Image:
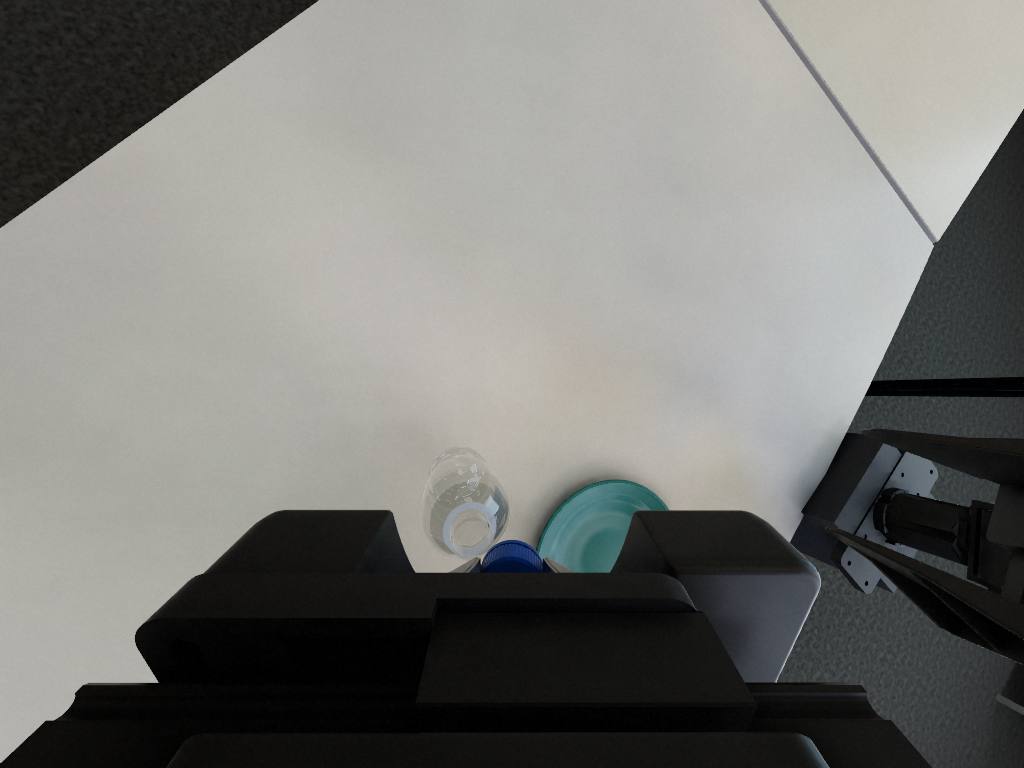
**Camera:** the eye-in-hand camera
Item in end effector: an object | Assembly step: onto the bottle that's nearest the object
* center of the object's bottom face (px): [512, 571]
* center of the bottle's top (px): [472, 539]
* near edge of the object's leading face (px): [503, 540]
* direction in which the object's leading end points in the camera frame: [0.03, 0.01, 1.00]
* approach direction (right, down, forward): [-0.23, 0.03, 0.97]
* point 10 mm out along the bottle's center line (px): [474, 547]
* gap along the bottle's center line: 30.4 mm
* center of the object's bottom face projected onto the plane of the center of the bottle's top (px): [500, 540]
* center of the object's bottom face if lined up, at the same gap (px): [479, 570]

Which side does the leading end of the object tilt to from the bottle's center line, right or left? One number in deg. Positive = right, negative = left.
15

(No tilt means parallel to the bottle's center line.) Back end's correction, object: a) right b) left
a

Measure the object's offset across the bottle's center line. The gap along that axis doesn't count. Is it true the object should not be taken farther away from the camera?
Yes

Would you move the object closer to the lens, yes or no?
Yes

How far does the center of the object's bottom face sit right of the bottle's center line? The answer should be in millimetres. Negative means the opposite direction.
14.4

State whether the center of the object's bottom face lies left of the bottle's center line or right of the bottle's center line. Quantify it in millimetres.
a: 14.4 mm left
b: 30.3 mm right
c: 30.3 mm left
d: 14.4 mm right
d
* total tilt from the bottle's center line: 15°
